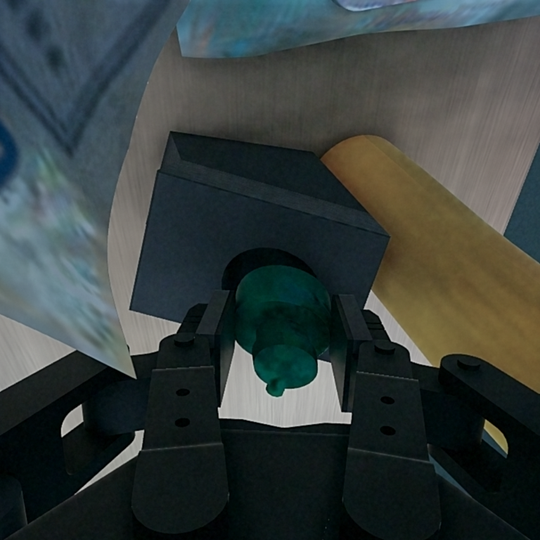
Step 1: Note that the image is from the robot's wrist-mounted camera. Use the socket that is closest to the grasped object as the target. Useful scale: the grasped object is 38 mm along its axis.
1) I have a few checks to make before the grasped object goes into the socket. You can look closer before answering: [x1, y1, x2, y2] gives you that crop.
[180, 190, 390, 400]
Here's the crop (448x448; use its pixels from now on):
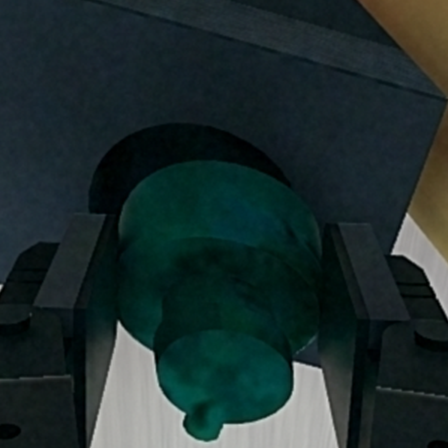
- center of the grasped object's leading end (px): (220, 234)
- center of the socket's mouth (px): (194, 211)
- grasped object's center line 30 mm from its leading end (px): (223, 350)
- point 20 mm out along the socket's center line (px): (192, 255)
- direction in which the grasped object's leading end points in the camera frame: [0.01, -0.52, 0.86]
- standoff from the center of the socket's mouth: 5.8 mm
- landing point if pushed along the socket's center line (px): (219, 222)

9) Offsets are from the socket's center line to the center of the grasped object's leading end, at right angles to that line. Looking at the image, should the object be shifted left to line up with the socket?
Yes

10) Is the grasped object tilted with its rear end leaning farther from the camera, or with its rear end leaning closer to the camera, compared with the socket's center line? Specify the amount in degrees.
farther, 13 degrees

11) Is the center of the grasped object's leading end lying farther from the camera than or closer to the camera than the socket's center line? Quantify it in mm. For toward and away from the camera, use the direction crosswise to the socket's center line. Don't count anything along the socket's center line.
farther, 2.0 mm

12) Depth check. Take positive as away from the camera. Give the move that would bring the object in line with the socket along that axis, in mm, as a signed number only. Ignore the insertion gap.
-2.0
